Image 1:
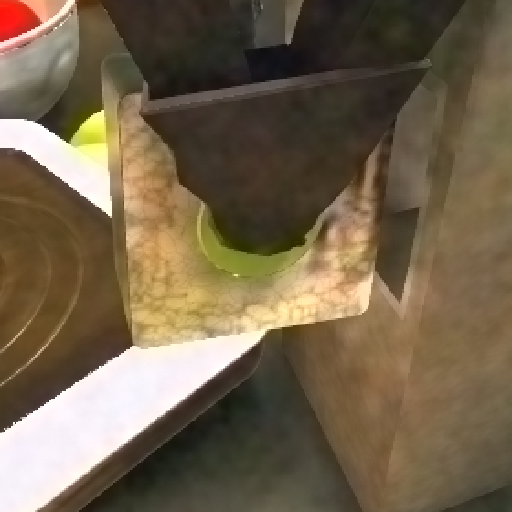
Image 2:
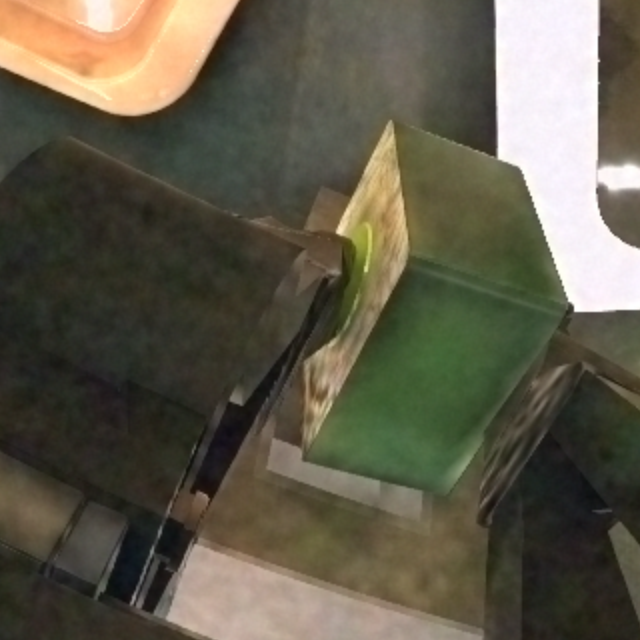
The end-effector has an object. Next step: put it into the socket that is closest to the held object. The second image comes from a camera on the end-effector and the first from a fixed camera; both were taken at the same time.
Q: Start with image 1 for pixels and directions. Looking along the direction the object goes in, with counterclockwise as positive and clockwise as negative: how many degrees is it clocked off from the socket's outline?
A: 10°

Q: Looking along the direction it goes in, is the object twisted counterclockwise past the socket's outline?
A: Yes.

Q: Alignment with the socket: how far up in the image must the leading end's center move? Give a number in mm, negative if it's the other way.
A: -0.1

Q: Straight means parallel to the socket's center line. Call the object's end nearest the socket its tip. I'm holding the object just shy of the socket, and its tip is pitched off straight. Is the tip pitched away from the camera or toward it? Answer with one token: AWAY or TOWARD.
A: AWAY

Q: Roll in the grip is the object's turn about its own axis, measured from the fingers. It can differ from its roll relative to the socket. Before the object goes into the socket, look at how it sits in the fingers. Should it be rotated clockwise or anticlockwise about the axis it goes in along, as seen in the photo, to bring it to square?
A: It should be rotated clockwise.

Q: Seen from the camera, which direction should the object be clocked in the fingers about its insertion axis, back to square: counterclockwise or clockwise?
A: clockwise

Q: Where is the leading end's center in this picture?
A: (351, 180)

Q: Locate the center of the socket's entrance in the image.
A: (380, 174)

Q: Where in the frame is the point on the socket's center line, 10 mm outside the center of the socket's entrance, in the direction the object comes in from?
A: (324, 187)

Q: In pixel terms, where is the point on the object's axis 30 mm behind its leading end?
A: (166, 197)

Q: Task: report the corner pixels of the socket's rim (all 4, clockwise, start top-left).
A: (358, 34), (439, 99), (401, 306), (341, 224)

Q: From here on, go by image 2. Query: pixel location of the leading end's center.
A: (367, 396)

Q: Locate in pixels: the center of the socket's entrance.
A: (355, 421)

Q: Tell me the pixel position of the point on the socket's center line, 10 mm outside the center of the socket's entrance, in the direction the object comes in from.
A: (378, 371)

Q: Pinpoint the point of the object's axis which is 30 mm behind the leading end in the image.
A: (450, 244)

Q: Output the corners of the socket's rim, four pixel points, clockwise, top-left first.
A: (301, 336), (427, 383), (422, 523), (263, 468)

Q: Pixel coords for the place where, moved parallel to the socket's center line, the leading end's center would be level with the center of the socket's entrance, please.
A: (355, 422)

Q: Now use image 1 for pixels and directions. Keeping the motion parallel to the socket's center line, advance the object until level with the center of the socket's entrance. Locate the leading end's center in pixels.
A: (380, 174)
